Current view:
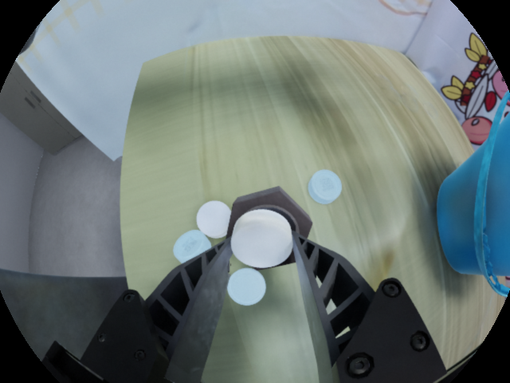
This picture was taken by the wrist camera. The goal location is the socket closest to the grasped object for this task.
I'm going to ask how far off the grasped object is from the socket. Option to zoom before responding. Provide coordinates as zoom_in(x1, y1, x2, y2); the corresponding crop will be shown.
zoom_in(200, 170, 330, 300)
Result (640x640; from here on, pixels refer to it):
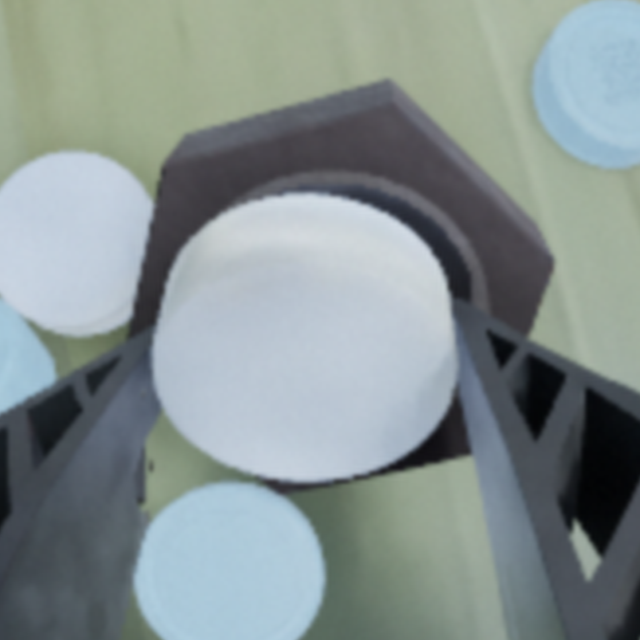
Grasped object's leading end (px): (306, 312)
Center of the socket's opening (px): (332, 321)
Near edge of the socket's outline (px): (348, 183)
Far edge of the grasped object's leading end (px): (293, 411)
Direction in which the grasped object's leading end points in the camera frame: [0.06, -0.45, 0.89]
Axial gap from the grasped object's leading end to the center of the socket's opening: 5 mm
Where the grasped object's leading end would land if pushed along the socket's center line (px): (309, 294)
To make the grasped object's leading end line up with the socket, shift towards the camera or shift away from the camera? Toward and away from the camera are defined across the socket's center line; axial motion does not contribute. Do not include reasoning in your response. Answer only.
Away
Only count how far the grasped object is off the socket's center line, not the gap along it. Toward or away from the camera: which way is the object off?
Toward the camera
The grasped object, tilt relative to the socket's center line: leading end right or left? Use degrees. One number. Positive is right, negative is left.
-3
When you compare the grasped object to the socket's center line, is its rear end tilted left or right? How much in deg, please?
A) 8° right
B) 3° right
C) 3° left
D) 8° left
B
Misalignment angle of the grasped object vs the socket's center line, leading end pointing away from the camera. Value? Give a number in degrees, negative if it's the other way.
-14
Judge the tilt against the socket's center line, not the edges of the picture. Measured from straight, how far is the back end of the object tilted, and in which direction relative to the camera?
14°, away from the camera
